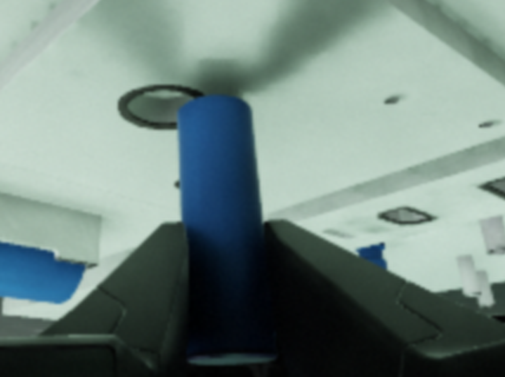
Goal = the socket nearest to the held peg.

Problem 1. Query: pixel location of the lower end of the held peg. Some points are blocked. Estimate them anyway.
(214, 112)

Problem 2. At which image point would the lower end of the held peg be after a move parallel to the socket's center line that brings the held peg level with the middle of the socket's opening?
(213, 87)

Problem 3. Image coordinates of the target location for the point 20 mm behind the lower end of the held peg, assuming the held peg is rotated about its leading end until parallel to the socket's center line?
(217, 201)

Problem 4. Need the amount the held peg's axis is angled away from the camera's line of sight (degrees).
62°

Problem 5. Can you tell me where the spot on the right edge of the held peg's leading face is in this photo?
(251, 110)

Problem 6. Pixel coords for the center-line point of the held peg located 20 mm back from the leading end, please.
(220, 201)

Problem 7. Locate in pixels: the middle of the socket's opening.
(164, 109)

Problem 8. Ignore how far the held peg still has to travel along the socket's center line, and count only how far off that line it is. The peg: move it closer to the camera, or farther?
Farther

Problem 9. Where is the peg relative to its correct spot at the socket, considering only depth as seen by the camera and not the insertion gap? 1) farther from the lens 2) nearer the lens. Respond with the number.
2

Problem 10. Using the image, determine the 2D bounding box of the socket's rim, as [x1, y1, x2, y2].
[127, 90, 201, 125]

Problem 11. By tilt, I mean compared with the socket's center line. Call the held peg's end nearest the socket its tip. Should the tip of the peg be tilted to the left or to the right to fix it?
The tip should be tilted to the right.

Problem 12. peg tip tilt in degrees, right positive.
-2

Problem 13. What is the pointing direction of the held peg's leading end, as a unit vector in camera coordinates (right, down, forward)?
[-0.02, -0.89, 0.45]

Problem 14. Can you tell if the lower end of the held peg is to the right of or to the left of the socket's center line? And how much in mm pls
Right, 11 mm

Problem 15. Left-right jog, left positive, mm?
11 mm

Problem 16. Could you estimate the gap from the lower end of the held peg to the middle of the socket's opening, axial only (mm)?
6 mm
